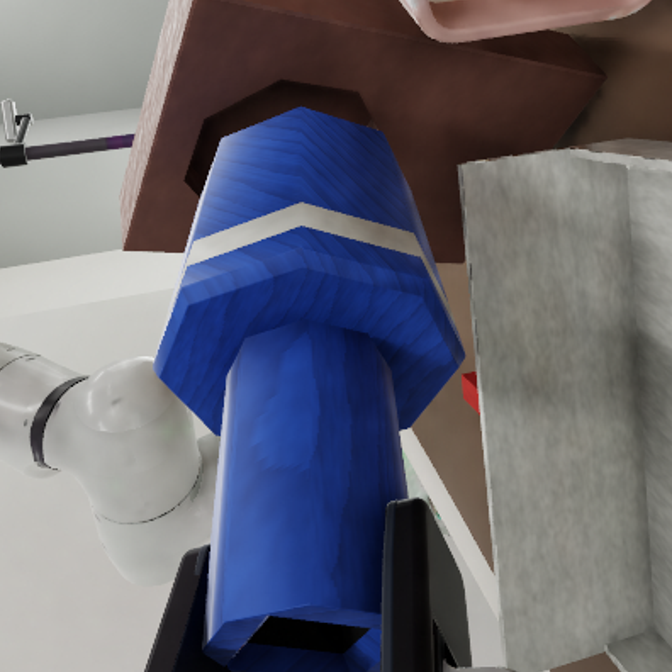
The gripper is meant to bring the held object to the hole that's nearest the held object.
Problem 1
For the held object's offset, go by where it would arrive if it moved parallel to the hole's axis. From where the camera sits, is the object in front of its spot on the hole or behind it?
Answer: in front

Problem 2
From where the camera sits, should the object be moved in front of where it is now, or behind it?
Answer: behind

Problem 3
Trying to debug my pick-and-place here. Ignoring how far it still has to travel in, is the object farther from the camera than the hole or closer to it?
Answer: Closer

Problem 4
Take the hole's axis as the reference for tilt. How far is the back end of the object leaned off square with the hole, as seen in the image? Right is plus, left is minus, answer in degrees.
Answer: -10.9°

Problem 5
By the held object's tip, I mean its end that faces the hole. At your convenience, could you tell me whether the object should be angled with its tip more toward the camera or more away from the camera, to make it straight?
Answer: Toward

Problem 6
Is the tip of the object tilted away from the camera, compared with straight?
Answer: Yes

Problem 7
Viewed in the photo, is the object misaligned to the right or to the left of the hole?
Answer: Right
